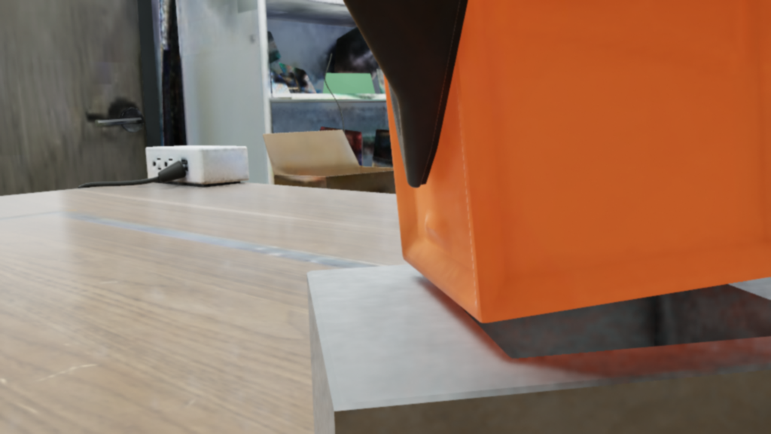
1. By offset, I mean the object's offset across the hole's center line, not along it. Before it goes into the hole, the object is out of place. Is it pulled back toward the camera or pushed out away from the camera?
Pulled back

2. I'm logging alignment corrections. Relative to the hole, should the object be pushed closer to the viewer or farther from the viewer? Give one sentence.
It should be pushed farther from the viewer.

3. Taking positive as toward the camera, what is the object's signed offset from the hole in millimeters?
+2.2 mm

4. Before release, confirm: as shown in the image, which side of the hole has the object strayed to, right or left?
Left

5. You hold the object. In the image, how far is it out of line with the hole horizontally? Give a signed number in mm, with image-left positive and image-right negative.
+5.5 mm

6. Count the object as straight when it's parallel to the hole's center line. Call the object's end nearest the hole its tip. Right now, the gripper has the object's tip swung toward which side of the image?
Right

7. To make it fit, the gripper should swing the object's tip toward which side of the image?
Left

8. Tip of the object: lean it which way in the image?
Left
